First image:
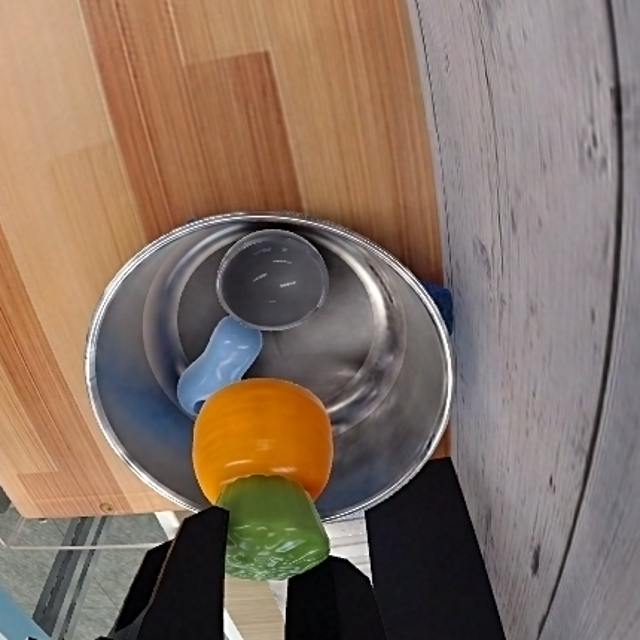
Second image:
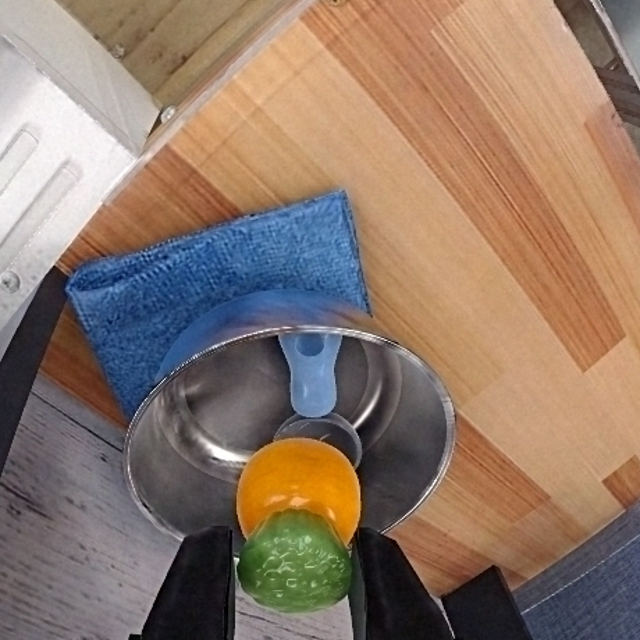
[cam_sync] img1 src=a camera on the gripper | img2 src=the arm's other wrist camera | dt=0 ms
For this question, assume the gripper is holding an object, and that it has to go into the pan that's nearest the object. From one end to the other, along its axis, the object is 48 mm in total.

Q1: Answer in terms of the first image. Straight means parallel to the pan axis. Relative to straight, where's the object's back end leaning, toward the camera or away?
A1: It's leaning away from the camera.
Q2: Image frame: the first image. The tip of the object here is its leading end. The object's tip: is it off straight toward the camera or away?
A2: Toward, by 13°.
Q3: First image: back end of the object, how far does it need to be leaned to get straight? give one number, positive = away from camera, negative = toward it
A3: -13°
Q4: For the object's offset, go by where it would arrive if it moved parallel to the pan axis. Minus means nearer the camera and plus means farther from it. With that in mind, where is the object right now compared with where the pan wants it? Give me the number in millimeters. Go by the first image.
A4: +0.9 mm
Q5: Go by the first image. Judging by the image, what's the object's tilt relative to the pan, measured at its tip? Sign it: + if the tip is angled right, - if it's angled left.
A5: -4°
